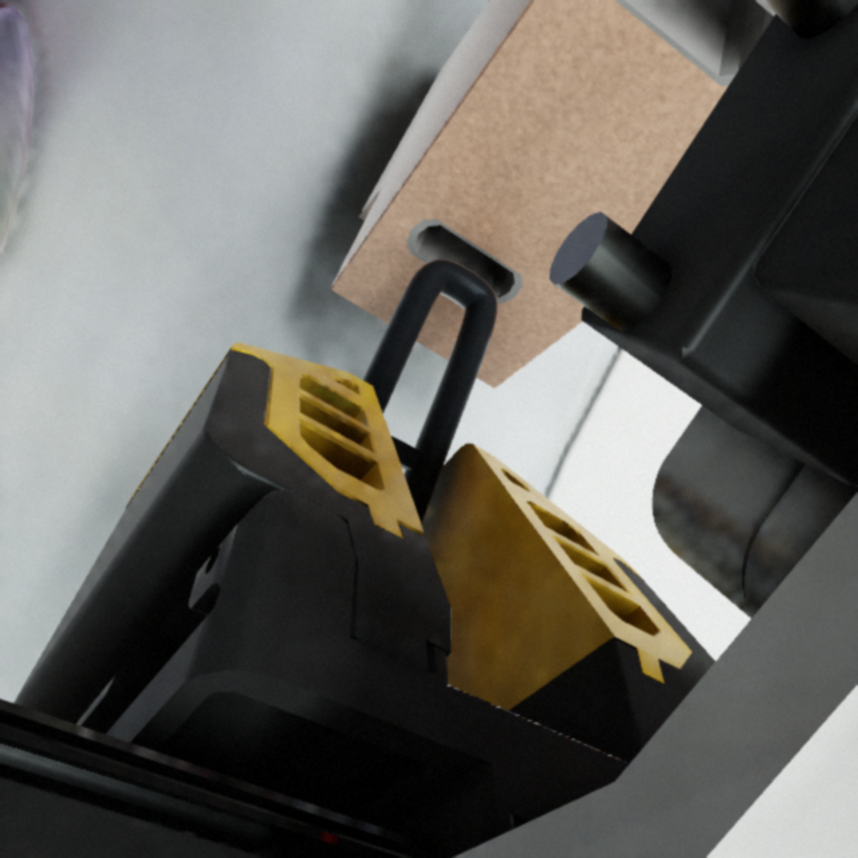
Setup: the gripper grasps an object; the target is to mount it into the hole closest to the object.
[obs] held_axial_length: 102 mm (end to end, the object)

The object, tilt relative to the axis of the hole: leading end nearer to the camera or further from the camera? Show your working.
Leading end at (465, 271)
30 mm back along its center line: (412, 399)
If it were straight, that would be at (421, 384)
The difference has a component of 20.0 px further from the camera
At about 2.97 px/mm, that's 20.0 / 2.97 = 6.7 mm
Its back end leans asin(6.7 / 30) = 13° that way, so its leading end points nearer to the camera
So: nearer
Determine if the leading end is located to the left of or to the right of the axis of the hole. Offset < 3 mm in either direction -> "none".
none
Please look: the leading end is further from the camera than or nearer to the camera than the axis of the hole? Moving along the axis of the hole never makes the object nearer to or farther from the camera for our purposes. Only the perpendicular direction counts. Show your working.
Leading end at (465, 271), hole at (464, 263)
Gap along the axis ≈ 3.8 mm
Pushed straight in, it lands at (470, 259)
Its miss has a component of 6.1 px nearer to the camera
Scale that way ≈ 3.43 px/mm
Offset = 6.1 / 3.43 = 1.8 mm
So: nearer
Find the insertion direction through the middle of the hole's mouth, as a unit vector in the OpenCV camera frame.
[0.29, -0.80, 0.52]
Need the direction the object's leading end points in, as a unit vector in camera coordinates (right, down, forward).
[0.36, -0.88, 0.32]
